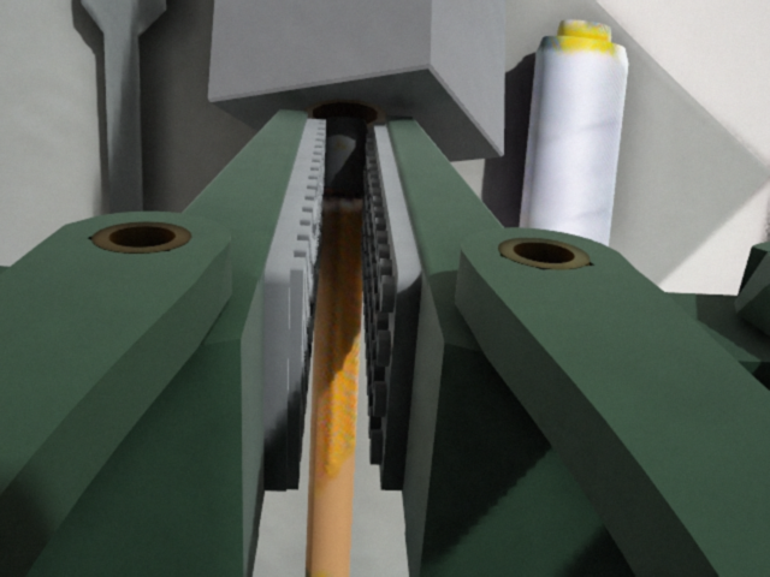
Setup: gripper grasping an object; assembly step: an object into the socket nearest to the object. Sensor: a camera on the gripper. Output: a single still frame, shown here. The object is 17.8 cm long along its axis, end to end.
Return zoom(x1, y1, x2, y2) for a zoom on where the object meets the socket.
zoom(200, 30, 460, 290)
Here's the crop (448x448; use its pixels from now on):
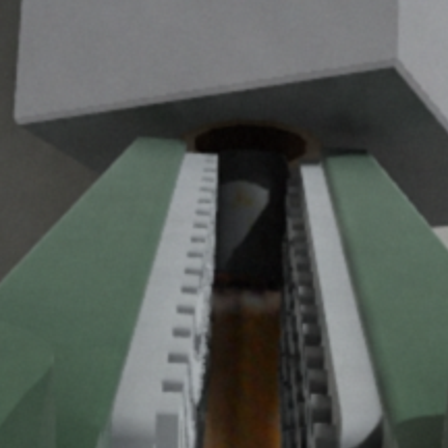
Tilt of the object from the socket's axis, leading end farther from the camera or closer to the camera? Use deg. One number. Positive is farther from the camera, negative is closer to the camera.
-17
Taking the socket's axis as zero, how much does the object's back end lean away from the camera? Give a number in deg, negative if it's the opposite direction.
17
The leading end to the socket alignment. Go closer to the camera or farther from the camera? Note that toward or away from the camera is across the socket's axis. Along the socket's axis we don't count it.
farther
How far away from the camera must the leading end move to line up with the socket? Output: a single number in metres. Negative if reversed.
0.0017
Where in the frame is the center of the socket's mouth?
[251, 146]
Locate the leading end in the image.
[252, 152]
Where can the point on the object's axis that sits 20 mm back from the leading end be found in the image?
[243, 360]
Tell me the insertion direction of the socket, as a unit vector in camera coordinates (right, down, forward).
[0.03, -0.99, 0.15]
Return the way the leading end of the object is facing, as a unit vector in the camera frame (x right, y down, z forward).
[0.05, -0.99, -0.15]
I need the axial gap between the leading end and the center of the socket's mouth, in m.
0.0013 m
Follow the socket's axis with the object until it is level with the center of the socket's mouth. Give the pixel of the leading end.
[253, 139]
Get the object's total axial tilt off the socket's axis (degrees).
17°
